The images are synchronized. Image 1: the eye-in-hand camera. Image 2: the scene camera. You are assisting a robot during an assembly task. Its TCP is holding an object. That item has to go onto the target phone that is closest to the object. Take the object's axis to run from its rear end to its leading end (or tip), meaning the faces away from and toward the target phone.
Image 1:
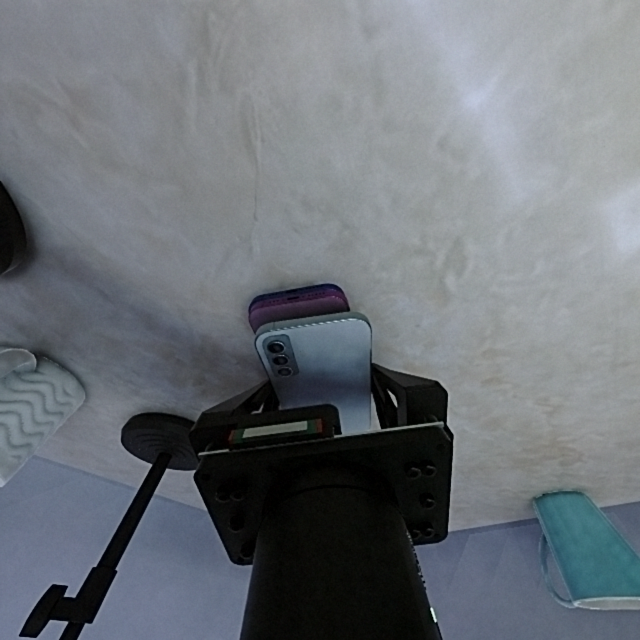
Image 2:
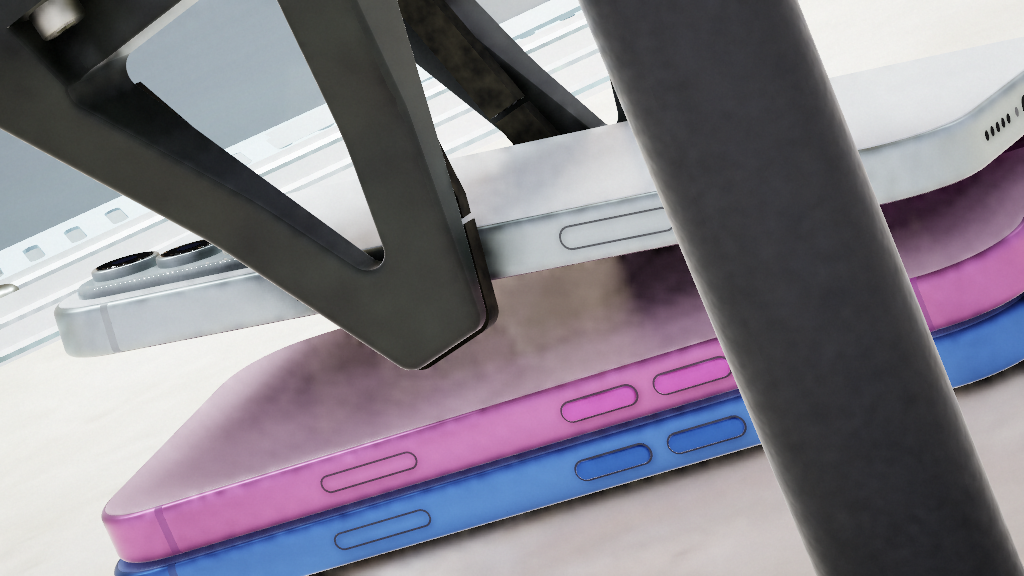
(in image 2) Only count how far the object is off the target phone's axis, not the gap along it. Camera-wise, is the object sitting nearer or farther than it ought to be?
farther
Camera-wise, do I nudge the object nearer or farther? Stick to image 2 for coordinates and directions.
nearer
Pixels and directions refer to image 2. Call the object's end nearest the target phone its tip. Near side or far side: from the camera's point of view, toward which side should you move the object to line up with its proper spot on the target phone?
Near side
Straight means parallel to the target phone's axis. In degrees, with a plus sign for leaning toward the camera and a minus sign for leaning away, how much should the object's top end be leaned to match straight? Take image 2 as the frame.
+3°
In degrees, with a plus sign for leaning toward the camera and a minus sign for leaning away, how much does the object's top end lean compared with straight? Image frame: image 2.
-3°
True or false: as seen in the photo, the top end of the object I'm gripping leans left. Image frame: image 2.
False
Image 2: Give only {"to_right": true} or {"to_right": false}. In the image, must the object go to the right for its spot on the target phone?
{"to_right": false}
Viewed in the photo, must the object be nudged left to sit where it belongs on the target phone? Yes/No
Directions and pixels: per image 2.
Yes
